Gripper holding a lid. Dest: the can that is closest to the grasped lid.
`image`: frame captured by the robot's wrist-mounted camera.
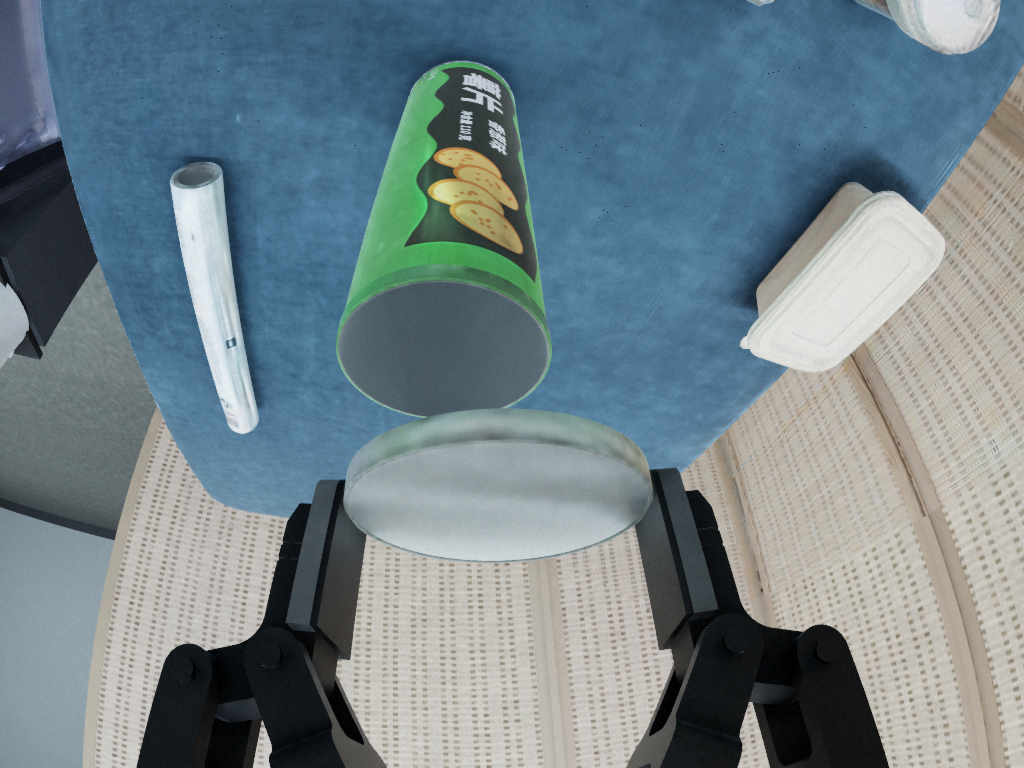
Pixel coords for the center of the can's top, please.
x=443, y=360
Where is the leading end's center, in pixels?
x=498, y=492
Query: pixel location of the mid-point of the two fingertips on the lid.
x=498, y=498
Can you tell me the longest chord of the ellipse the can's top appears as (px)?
217 px
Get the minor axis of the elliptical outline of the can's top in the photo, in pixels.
141 px
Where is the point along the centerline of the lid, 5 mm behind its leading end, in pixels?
x=498, y=512
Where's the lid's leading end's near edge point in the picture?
x=508, y=407
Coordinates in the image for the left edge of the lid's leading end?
x=349, y=489
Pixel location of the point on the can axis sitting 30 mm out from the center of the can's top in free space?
x=440, y=444
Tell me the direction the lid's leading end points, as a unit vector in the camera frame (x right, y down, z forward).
[-0.04, -0.80, 0.60]
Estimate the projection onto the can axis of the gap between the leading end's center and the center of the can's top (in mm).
50.7 mm
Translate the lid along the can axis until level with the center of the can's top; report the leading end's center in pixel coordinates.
x=492, y=330
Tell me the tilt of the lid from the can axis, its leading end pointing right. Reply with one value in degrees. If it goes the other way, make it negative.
0.7
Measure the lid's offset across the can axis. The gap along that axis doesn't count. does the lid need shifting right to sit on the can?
no
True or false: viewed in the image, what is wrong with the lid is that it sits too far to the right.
True
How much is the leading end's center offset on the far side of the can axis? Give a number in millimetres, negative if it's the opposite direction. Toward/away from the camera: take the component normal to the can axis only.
-13.8
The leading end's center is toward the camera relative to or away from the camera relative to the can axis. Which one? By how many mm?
Toward, 13.8 mm
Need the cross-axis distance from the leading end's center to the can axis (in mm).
20.1 mm
